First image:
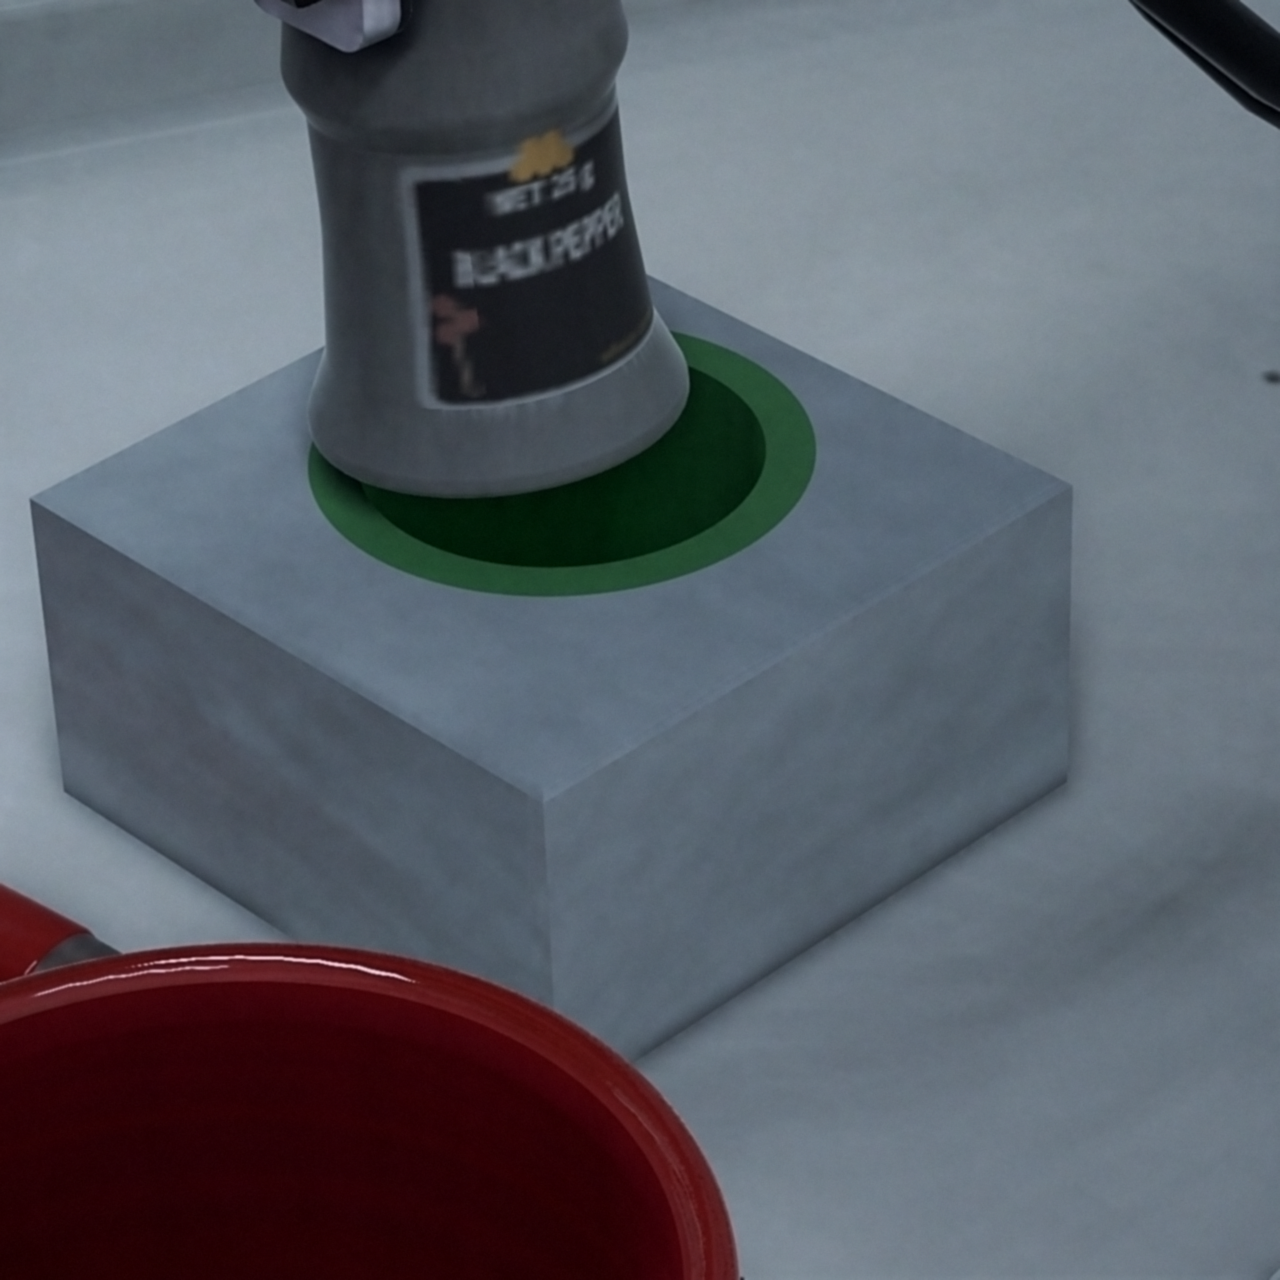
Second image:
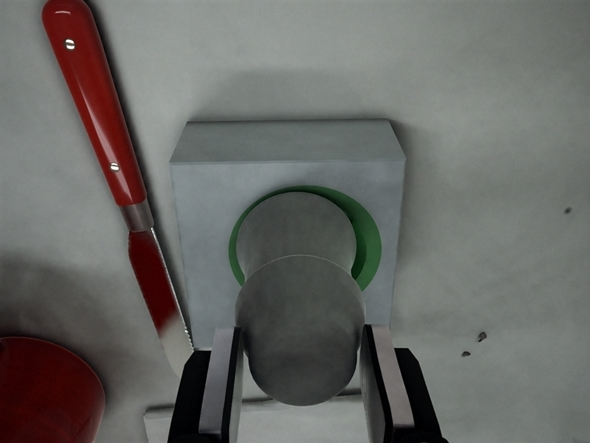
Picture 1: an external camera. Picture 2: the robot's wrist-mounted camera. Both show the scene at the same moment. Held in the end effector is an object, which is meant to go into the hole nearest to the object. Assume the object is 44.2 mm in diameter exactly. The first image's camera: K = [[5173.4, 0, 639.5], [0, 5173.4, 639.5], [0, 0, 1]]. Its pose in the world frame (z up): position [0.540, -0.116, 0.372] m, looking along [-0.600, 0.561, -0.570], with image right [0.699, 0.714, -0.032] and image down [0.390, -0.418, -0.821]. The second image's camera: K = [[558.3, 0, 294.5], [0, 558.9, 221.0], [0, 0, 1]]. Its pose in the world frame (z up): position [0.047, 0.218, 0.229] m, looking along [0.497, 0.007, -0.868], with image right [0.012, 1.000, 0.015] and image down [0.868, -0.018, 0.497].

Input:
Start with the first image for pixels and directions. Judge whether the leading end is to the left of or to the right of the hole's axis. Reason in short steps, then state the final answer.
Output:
Leading end at (499, 408), hole at (561, 453)
Gap along the axis ≈ 4.8 mm
Pushed straight in, it lands at (501, 444)
Its miss has a component of 59.7 px to the left
Scale that way ≈ 8.62 px/mm
Offset = 59.7 / 8.62 = 6.9 mm
So: Left
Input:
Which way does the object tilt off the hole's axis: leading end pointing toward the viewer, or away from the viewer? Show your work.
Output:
If it were straight, the object would be seen about 58° from end-on
It's seen about 63° from end-on
Its rear end leans 63 - 58 = 5° away from the viewer, so its leading end points toward the viewer
So: Toward
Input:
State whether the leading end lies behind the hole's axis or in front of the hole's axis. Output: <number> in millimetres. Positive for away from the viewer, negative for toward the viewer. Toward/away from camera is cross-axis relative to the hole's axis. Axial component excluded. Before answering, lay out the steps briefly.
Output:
The first image: leading end at (499, 408), hole at (561, 453)
The second image: leading end at (296, 246), hole at (305, 254)
Let g be the gap along the axis, d the offset away from the first image's camera, and s the offset to the right in the first image
s ≈ -6.9 mm
In the first image it looks 5.5 mm out along the axis: 0.84 g + 0.54 d = 5.5
In the second image it looks -2.9 mm out along the axis: 0.55 g - 0.6 d + 0.58 s = -2.9
Solving: g = 4.9 mm, d = 2.6 mm
So: 2.6
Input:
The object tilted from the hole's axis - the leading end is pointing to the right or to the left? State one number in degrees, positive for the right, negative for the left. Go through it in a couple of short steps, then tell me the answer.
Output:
Leading end at (499, 408)
50 mm back along its center line: (449, 10)
If it were straight, that would be at (478, 25)
The difference has a component of 28.0 px to the left
At about 9.05 px/mm, that's 28.0 / 9.05 = 3.1 mm
Its rear end leans asin(3.1 / 50) = 4° that way, so its leading end points to the right
So: 4
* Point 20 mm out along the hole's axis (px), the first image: (554, 305)
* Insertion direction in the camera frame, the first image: [0.03, 0.82, 0.57]
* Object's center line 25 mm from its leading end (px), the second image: (298, 280)
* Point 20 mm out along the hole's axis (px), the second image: (306, 285)
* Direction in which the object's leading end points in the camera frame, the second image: [-0.02, -0.40, 0.91]
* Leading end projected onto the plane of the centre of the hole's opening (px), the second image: (296, 239)
